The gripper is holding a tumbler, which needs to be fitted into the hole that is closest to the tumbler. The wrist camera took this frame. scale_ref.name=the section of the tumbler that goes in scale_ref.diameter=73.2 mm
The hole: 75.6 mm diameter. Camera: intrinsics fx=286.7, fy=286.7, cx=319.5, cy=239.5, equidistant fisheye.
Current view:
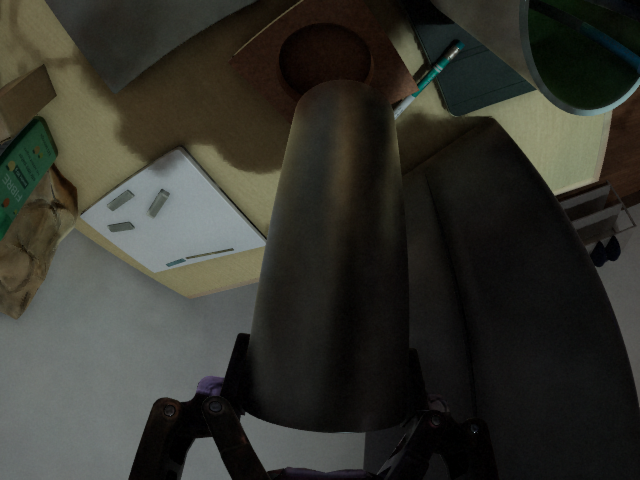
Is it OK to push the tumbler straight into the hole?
No. Tilt the tumbler's tail end 3.8° right and 12.7° to the near side, pivoting on its leading end. Move the tumbler 14 mm left and 29 mm to the near side. Then guide it straight in.
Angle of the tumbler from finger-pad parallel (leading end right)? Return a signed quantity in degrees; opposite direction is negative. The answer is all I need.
-0.7
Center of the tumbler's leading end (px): (344, 117)
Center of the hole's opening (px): (324, 68)
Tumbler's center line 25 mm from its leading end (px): (343, 142)
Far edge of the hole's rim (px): (326, 109)
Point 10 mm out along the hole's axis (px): (324, 73)
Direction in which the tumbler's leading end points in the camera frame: [0.09, -0.92, 0.39]
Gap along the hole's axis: 31 mm
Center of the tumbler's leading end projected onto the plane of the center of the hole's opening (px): (343, 100)
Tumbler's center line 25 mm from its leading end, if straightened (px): (345, 136)
